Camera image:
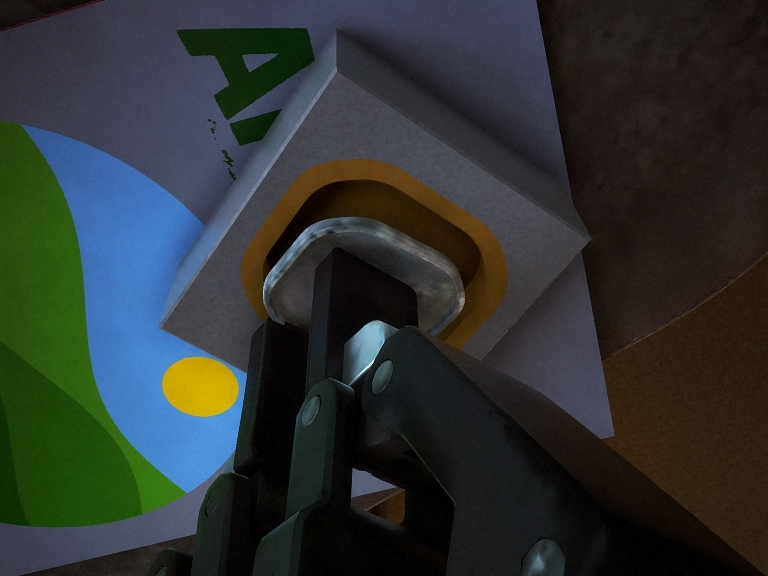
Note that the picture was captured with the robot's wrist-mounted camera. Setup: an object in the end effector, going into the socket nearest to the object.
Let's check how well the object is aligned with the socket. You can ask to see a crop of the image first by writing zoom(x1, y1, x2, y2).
zoom(160, 0, 620, 460)
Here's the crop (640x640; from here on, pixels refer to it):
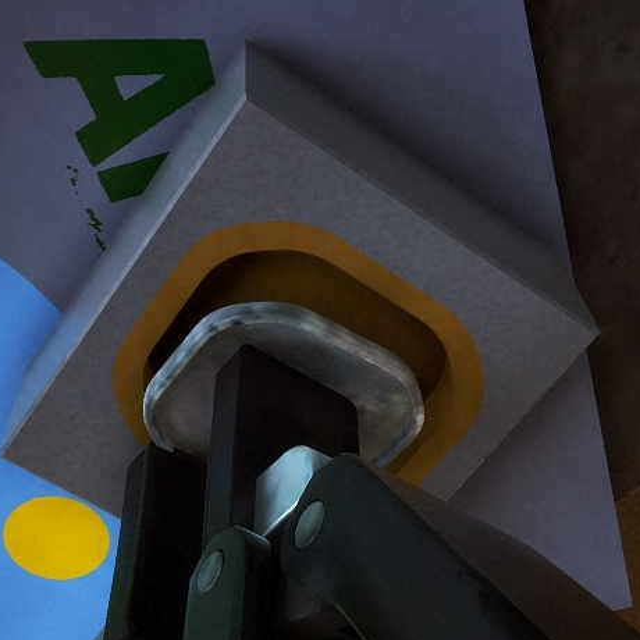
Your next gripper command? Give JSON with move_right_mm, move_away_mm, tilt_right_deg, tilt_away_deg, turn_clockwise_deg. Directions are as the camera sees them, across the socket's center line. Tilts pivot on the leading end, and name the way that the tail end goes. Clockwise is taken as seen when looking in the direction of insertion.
{"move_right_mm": 2.5, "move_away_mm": 0.1, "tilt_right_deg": -2, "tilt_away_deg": -13, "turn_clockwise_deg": 0}
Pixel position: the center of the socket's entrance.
[300, 387]
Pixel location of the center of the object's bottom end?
[284, 402]
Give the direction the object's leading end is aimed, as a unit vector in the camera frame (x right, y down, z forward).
[-0.08, -0.68, 0.73]
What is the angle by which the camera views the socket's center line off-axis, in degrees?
30°
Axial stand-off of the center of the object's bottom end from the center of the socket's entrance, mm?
4.5 mm
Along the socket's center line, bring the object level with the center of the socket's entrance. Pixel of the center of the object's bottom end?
[283, 388]
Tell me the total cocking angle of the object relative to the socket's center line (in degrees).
13°
